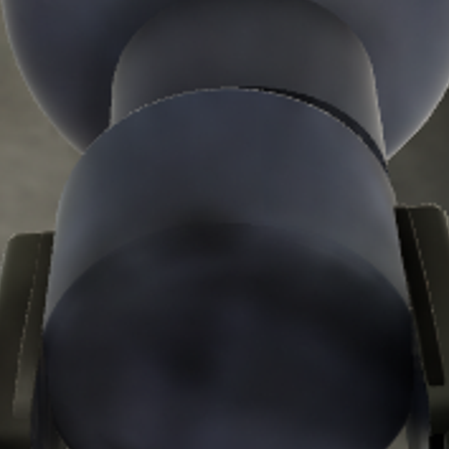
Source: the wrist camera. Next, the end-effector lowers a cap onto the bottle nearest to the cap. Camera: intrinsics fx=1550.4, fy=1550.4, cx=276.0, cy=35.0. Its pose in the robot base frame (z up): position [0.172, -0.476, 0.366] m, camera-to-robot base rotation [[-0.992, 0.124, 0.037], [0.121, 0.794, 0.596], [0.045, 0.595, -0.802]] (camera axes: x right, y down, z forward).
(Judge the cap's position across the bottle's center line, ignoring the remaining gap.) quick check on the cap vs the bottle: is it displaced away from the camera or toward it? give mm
toward the camera, 0.9 mm

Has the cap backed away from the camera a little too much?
No

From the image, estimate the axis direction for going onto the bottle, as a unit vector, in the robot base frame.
[0.00, 0.00, -1.00]

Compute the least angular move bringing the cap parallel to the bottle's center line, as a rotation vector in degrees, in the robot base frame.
[-6, 0, 0]

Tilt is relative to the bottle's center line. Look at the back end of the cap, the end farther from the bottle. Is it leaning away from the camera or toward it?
Toward it

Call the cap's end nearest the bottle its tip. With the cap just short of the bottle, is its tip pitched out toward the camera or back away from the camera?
Back away from the camera

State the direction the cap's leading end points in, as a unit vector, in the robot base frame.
[0.01, 0.11, -0.99]

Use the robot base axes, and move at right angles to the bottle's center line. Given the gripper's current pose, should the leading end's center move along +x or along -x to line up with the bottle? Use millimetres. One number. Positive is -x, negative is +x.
2.7

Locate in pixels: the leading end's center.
(228, 228)

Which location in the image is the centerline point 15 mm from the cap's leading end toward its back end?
(229, 307)

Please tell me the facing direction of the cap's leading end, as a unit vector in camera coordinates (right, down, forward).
[-0.04, -0.50, 0.86]

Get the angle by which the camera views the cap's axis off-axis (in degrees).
37

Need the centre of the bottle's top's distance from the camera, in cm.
19.9 cm

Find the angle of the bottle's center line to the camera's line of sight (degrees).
43

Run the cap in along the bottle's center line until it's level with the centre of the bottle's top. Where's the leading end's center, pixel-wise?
(227, 194)
